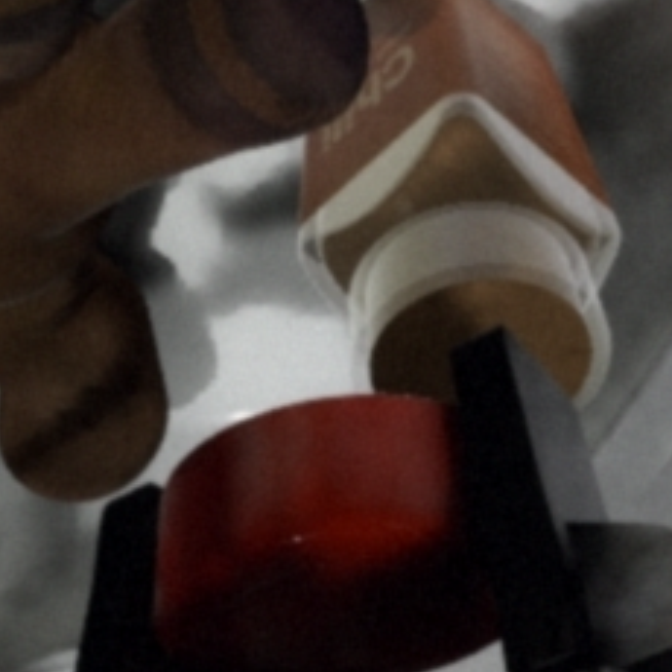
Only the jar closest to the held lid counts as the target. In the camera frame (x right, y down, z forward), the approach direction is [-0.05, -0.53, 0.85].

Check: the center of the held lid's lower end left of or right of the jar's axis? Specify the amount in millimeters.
19.7 mm left

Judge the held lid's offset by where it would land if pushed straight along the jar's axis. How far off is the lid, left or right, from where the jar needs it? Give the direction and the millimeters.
19.7 mm left

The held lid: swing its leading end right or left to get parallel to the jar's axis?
Right

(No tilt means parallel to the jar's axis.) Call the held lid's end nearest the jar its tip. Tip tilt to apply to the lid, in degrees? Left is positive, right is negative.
-4°

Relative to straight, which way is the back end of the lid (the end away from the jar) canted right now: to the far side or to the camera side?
Far side

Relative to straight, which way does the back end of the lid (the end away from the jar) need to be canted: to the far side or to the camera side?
Camera side

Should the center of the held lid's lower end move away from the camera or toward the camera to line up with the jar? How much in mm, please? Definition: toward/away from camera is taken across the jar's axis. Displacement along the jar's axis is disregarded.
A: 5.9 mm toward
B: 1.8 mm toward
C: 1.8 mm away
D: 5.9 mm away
C

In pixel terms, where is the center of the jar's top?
[481, 366]

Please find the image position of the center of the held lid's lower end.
[343, 494]

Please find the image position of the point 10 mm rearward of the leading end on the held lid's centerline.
[349, 576]

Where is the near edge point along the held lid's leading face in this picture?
[326, 394]

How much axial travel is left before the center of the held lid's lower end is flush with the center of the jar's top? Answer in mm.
21.0 mm

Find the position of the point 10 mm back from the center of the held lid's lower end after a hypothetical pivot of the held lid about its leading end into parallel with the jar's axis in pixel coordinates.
[342, 569]

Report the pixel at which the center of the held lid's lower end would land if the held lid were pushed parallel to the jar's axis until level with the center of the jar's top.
[344, 369]
